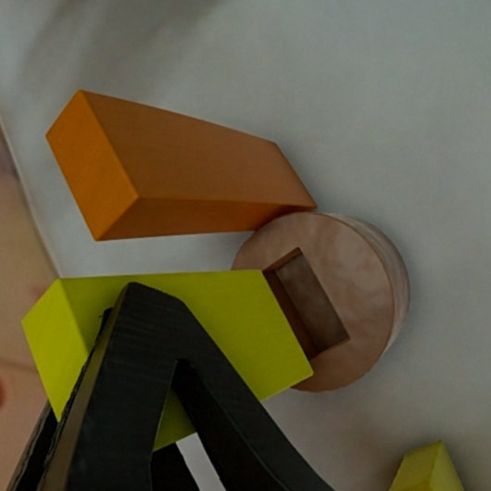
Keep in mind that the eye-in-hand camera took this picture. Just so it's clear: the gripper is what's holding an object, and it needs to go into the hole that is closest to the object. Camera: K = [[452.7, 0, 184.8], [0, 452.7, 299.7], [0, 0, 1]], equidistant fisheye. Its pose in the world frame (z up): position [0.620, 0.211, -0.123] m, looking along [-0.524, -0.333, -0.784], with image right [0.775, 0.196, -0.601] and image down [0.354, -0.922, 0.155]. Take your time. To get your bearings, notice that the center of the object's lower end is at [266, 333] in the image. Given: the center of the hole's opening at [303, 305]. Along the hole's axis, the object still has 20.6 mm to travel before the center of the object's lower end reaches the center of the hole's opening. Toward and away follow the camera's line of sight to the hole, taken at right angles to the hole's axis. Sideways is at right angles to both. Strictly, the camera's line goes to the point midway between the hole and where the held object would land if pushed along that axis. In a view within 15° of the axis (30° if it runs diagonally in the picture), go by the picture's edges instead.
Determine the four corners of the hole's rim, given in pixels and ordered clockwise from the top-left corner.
[258, 273], [298, 246], [351, 339], [307, 362]
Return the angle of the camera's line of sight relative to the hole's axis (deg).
24 deg
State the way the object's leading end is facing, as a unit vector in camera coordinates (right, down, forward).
[0.64, -0.07, 0.76]
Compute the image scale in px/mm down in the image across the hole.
3.5
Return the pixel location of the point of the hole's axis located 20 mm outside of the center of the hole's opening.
[273, 318]
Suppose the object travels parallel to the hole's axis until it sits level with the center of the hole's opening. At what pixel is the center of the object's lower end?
[298, 317]
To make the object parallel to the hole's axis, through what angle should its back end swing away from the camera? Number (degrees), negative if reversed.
-1
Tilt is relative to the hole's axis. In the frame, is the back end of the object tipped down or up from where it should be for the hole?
up
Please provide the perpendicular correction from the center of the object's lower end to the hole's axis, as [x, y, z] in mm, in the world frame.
[0.5, 4.2, 0.0]
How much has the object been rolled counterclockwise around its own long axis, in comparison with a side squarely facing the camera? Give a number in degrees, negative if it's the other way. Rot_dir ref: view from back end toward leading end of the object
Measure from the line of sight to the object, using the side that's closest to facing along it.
14
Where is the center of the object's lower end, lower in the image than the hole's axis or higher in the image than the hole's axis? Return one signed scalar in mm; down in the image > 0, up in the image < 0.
2.6
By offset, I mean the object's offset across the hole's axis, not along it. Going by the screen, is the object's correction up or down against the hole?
The correction is up on the screen.
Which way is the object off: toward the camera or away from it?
Away from the camera, 3.3 mm.
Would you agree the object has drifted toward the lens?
No
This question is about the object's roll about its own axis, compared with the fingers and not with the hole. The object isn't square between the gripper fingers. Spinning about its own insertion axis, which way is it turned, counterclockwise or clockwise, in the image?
clockwise
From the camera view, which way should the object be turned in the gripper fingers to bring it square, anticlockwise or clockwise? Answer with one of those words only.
anticlockwise
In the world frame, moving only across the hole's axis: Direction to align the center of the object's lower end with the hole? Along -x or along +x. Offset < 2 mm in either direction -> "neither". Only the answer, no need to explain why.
neither
